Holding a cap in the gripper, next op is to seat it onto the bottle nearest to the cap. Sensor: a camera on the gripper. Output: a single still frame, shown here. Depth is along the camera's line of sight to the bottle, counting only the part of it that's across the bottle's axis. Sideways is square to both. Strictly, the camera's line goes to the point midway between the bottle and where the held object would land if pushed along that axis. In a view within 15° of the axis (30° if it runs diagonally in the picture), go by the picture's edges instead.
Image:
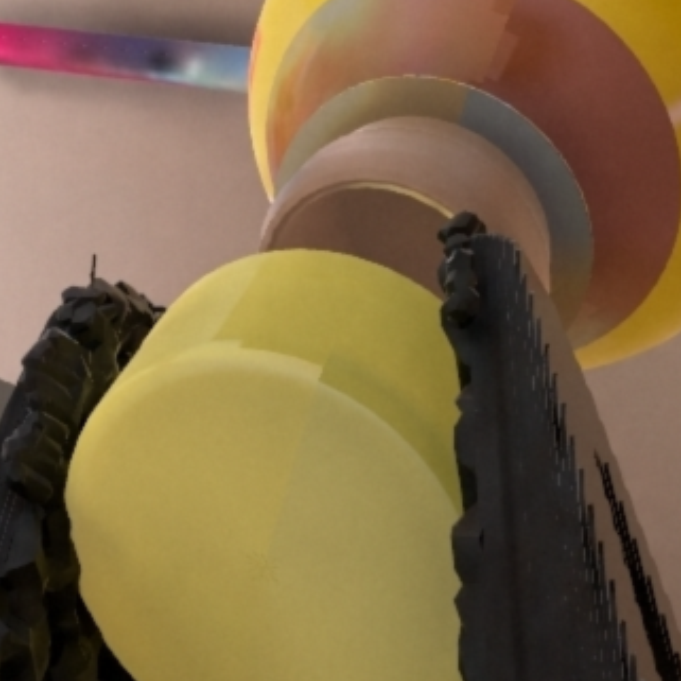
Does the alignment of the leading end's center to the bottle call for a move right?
No
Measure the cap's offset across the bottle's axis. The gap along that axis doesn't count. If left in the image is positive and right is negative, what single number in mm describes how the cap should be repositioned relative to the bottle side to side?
+2.1 mm
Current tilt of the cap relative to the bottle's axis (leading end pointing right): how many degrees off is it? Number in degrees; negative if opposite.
-2
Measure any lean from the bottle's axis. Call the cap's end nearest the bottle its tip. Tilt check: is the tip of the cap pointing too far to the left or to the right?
left
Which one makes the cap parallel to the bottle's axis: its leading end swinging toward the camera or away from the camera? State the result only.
Toward
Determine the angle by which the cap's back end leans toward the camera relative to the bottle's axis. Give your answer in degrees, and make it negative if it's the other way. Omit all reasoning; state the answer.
4
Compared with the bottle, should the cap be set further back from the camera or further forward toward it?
Further back
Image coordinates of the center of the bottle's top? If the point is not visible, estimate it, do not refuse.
(382, 300)
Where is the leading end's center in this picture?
(326, 440)
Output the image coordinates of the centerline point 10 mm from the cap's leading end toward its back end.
(291, 510)
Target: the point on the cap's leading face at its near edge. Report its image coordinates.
(423, 283)
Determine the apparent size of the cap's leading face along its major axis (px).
423
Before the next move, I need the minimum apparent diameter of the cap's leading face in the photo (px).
351
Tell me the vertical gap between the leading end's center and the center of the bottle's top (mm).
25.7
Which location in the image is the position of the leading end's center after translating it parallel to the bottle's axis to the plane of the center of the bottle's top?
(414, 293)
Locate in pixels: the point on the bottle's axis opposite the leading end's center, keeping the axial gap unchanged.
(289, 447)
